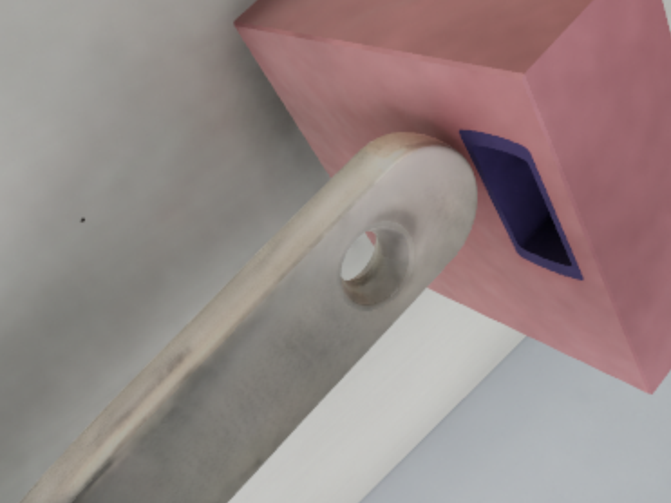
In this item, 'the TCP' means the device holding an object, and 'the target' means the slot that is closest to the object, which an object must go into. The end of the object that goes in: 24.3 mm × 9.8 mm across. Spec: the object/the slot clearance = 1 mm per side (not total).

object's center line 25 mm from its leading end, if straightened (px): (356, 261)
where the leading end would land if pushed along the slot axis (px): (457, 153)
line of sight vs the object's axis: 70 degrees
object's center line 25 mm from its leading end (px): (353, 262)
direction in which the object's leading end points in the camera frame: [0.68, -0.70, 0.19]
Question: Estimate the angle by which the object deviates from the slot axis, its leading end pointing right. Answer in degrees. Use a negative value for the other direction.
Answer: 1
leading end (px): (454, 156)
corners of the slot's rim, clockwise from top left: (468, 141), (525, 157), (574, 269), (520, 249)
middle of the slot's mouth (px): (522, 207)
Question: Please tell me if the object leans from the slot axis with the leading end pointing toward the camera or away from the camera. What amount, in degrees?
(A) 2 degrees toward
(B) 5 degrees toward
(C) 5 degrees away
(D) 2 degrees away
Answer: B
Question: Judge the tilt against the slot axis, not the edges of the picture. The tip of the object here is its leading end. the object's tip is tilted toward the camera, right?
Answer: yes
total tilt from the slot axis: 5 degrees
